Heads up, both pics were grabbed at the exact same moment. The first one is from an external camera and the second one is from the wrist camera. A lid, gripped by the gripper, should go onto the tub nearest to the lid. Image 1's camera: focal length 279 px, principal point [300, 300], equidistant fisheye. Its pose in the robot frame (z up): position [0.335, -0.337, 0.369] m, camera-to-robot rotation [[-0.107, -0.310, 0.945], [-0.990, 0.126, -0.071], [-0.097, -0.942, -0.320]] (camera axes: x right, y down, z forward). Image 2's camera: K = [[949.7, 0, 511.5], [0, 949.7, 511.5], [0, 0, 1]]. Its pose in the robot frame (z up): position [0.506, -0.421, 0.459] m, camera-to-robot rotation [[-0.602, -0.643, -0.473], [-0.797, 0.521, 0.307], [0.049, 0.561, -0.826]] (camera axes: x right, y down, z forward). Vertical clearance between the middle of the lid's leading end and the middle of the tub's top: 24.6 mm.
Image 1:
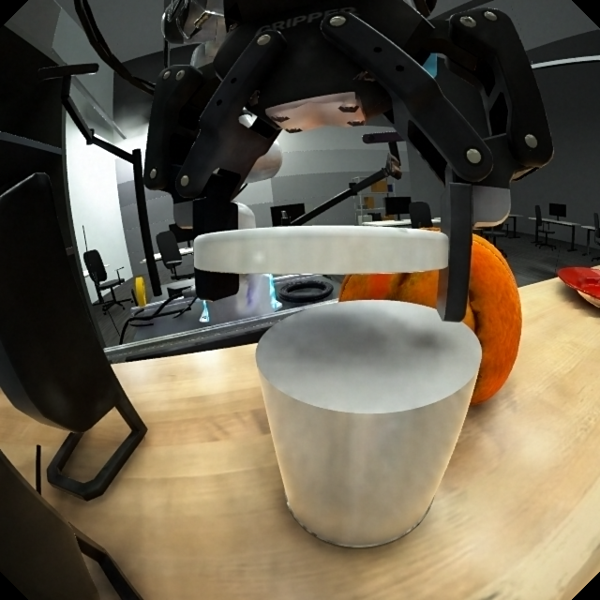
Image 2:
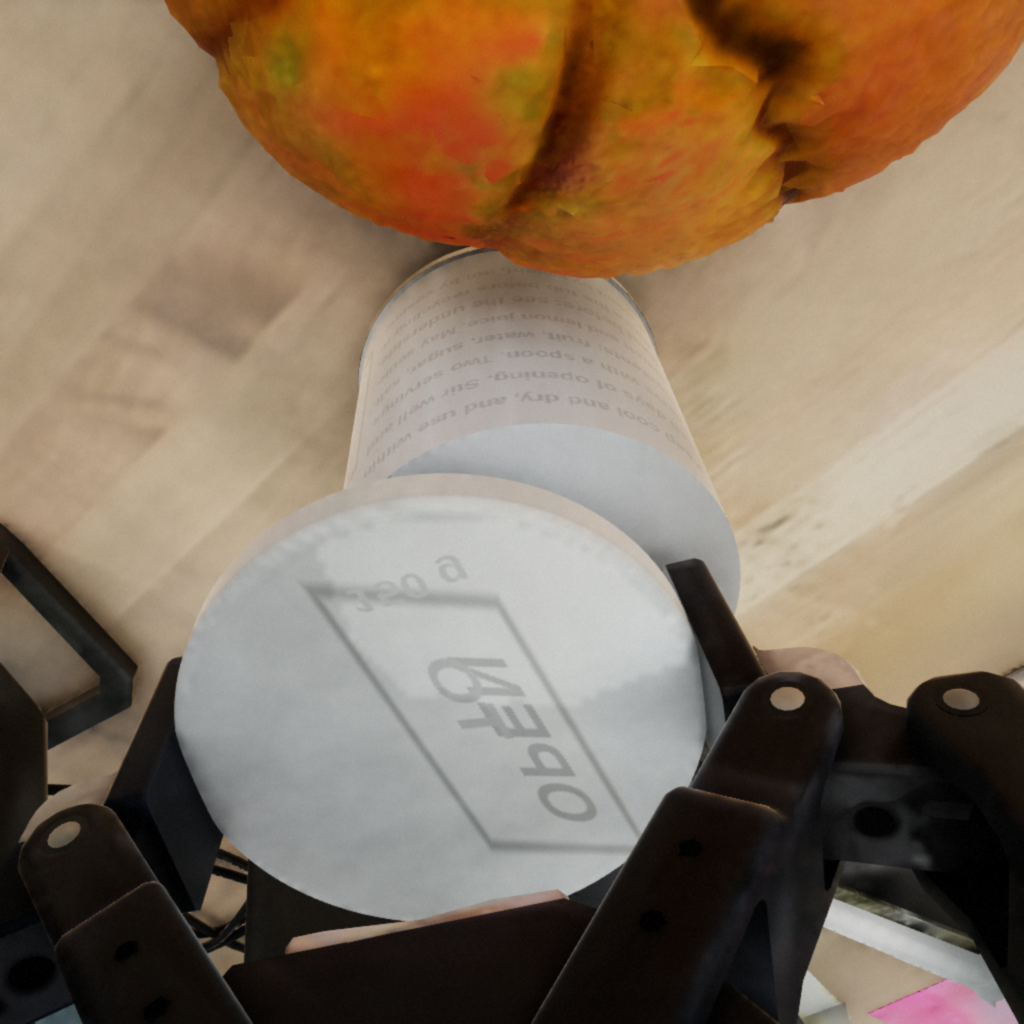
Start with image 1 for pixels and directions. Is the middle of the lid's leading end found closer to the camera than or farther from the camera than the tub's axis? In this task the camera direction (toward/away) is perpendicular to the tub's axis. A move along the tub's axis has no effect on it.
farther
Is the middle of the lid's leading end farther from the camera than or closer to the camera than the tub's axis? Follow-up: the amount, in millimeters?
farther, 7.1 mm
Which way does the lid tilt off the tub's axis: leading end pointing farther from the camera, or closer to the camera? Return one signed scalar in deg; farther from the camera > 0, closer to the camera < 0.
-7
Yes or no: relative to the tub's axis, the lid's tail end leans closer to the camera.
no
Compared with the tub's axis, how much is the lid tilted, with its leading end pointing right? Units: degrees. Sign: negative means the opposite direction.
-3
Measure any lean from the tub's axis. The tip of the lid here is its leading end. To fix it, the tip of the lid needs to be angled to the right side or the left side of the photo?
It needs to be angled to the right side.
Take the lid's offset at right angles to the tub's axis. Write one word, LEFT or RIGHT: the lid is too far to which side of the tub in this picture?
LEFT
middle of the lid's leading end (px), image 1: [321, 259]
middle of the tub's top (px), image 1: [368, 336]
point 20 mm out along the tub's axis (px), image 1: [367, 276]
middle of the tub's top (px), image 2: [536, 603]
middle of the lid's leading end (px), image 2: [445, 702]
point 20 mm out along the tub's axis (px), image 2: [544, 682]
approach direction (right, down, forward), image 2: [-0.05, -0.56, 0.83]
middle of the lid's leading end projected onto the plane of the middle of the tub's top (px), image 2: [446, 602]
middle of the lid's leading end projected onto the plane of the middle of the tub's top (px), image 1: [326, 329]
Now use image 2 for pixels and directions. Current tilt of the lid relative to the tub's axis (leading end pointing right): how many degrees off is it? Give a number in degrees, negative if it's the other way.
-1
